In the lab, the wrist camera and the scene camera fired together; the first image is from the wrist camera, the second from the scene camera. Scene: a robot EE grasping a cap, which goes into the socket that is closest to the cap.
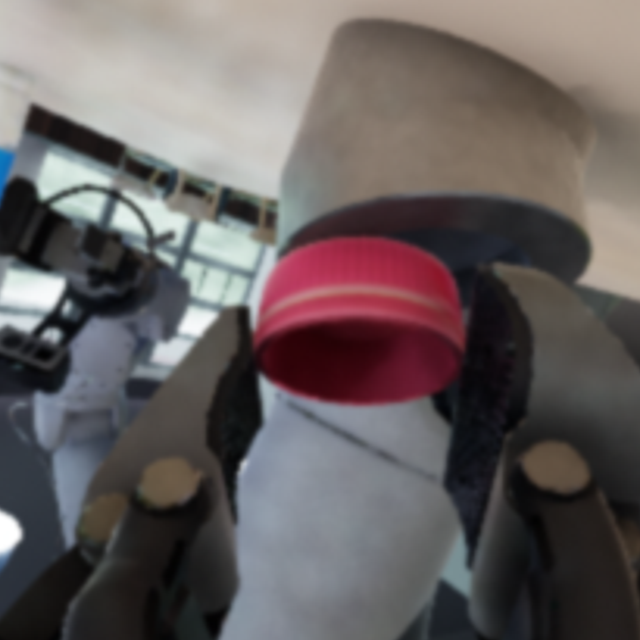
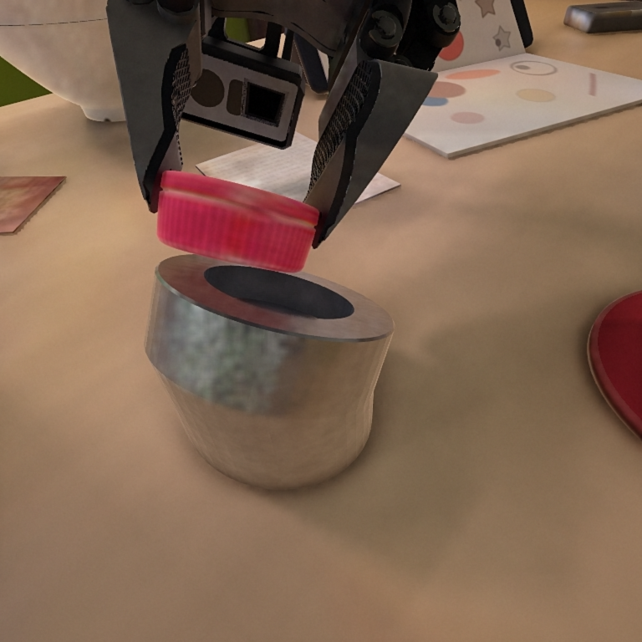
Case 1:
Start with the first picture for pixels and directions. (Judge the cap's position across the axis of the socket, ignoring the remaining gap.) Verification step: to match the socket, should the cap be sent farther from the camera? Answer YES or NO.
YES
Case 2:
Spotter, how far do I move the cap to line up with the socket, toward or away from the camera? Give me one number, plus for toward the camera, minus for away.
-4.6 mm
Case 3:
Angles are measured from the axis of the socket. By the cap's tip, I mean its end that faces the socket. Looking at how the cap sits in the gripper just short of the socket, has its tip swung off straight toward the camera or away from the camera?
Its tip has swung 8° away from the camera.
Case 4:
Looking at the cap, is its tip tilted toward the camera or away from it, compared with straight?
away
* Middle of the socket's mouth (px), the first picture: [428, 276]
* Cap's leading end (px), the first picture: [359, 289]
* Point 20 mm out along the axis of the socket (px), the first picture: [431, 365]
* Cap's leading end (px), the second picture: [231, 257]
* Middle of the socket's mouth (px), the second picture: [281, 289]
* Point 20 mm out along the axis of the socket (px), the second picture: [299, 217]
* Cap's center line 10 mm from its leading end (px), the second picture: [239, 221]
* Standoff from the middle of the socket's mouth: 4.8 mm
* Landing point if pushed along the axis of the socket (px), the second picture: [228, 274]
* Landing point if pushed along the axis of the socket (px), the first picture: [359, 268]
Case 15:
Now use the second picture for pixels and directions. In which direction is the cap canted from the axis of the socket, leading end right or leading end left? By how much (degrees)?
1° right
